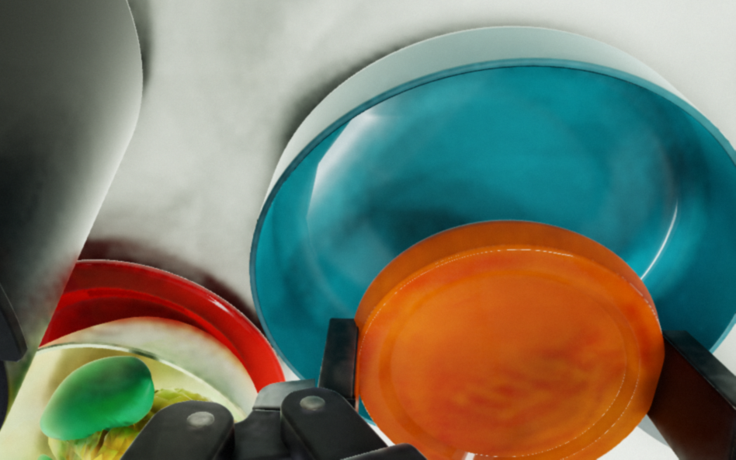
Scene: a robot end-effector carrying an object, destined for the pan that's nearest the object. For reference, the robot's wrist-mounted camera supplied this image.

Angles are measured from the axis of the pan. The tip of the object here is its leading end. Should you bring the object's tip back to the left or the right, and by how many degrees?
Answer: The right, 2°
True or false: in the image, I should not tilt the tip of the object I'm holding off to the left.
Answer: True
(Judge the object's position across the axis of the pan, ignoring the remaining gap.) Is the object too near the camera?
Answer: No
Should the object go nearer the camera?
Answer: Yes
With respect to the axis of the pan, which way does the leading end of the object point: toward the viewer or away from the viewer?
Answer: away
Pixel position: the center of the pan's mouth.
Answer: [492, 290]
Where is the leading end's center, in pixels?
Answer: [497, 345]
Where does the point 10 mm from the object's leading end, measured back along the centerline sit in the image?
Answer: [504, 374]
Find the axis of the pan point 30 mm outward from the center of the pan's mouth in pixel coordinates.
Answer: [509, 390]
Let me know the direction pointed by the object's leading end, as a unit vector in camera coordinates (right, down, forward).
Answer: [0.05, -0.49, 0.87]
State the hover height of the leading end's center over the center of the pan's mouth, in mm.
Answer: 3.1 mm
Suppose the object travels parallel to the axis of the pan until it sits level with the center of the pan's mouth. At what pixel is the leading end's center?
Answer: [495, 335]
